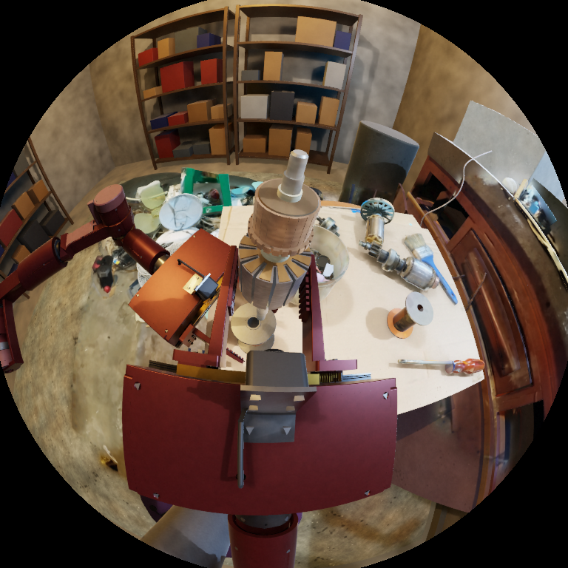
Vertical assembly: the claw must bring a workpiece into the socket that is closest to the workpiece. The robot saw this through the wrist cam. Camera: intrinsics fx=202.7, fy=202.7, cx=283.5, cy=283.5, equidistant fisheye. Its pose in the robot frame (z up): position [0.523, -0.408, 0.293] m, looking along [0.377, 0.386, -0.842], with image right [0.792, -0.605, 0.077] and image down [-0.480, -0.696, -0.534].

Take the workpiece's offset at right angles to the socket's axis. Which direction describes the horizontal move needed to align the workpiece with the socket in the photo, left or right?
Left
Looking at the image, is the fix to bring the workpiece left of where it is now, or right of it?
The fix is to bring it left.
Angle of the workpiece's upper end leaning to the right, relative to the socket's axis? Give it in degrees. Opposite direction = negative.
+5
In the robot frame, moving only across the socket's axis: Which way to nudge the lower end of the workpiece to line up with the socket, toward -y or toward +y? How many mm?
+y, 4.4 mm
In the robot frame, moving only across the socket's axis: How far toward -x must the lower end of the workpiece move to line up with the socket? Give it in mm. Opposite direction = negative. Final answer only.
+8.1
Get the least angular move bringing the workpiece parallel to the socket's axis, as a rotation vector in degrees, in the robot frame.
[-6, -3, 0]
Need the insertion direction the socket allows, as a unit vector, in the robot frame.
[0.00, 0.00, -1.00]
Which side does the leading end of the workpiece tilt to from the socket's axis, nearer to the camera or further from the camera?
further
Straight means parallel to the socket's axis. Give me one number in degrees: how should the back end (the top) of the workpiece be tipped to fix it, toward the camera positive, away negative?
-4°
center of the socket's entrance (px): [253, 322]
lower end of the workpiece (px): [260, 316]
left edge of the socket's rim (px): [247, 323]
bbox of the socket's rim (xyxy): [247, 317, 259, 327]
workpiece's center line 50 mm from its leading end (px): [264, 298]
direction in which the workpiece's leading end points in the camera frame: [-0.18, 0.48, 0.86]
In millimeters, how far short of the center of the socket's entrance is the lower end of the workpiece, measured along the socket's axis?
Unclear from this far: probably 8 to 34 mm. A closer look would help.
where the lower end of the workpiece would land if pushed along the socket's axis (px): [260, 321]
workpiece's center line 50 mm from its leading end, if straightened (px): [259, 295]
